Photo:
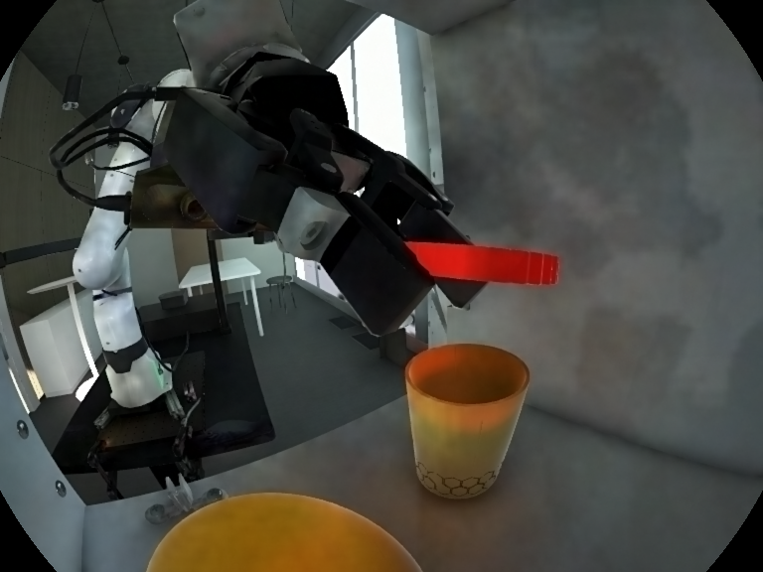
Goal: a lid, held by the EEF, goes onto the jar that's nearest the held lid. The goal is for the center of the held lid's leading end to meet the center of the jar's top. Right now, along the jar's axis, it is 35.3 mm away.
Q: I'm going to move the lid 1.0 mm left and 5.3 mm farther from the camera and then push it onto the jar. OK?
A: No. Tilt the lid's top 5° left and 8° closer to the camera, pivoting on its lower end. Then make that move, and slide it straight on.
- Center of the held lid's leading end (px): [474, 274]
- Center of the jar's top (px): [467, 369]
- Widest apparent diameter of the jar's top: 124 px
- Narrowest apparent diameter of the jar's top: 63 px
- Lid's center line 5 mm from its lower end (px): [475, 257]
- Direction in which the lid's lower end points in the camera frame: [-0.06, 0.99, 0.12]
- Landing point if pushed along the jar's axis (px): [470, 376]
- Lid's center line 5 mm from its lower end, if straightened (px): [474, 257]
